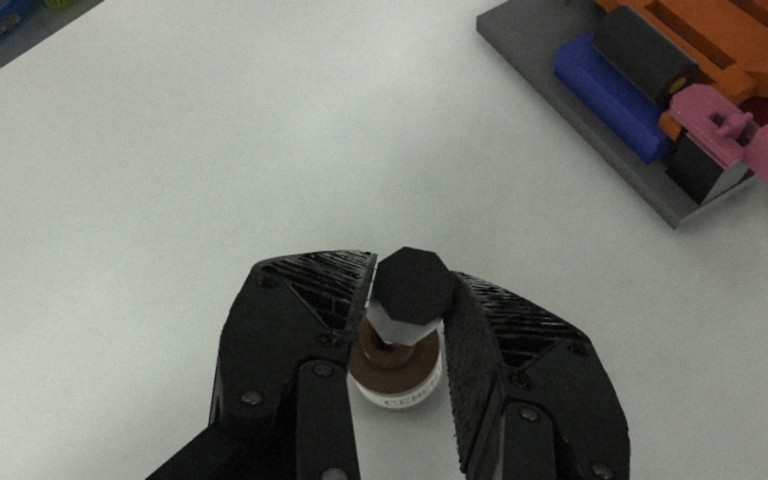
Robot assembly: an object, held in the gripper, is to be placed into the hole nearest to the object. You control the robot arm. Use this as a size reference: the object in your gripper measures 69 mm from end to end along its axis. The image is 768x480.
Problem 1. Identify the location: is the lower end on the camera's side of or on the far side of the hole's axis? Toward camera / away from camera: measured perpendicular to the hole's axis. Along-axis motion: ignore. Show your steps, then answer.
Lower end at (388, 339), hole at (387, 333)
Gap along the axis ≈ 0.8 mm
Pushed straight in, it lands at (388, 340)
Its miss has a component of 6.4 px towards the camera
Scale that way ≈ 2.45 px/mm
Offset = 6.4 / 2.45 = 2.6 mm
Final answer: camera's side
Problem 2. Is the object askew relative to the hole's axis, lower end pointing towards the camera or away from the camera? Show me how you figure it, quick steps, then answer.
Lower end at (388, 339)
50 mm back along its center line: (405, 304)
If it were straight, that would be at (371, 288)
The difference has a component of 24.1 px towards the camera
At about 2.97 px/mm, that's 24.1 / 2.97 = 8.1 mm
Its tail end leans asin(8.1 / 50) = 9° that way, so its lower end points away from the camera
Final answer: away
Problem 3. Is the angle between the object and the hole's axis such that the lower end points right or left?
left
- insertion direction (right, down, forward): [0.11, 0.47, 0.88]
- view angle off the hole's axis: 20°
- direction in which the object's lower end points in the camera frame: [-0.10, 0.37, 0.92]
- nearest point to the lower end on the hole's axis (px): (386, 333)
